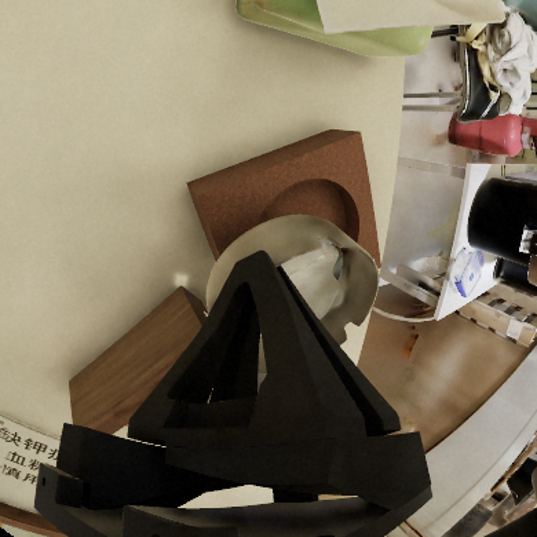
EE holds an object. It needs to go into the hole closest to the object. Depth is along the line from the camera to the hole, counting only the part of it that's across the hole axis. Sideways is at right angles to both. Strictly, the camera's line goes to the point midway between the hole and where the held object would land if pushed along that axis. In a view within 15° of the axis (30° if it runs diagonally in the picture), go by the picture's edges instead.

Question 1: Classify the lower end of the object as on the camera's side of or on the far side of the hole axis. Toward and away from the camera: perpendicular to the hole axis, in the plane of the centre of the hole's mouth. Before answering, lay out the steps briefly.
Leading end at (281,281), hole at (309,241)
Gap along the axis ≈ 28.0 mm
Pushed straight in, it lands at (260,260)
Its miss has a component of 26.6 px towards the camera
Scale that way ≈ 1.29 px/mm
Offset = 26.6 / 1.29 = 20.6 mm
Final answer: Camera's side
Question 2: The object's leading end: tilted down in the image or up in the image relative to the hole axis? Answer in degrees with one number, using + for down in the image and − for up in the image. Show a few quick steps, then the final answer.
Leading end at (281,281)
10 mm back along its center line: (289,292)
If it were straight, that would be at (290,290)
The difference has a component of 2.9 px down in the image
At about 1.97 px/mm, that's 2.9 / 1.97 = 1.5 mm
Its back end leans asin(1.5 / 10) = 9° that way, so its leading end points up in the image
Final answer: -9
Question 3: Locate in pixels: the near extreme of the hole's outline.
(267,204)
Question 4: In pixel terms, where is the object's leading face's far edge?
(321,306)
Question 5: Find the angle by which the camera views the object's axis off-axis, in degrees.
46°
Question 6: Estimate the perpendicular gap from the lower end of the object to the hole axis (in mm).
34.9 mm
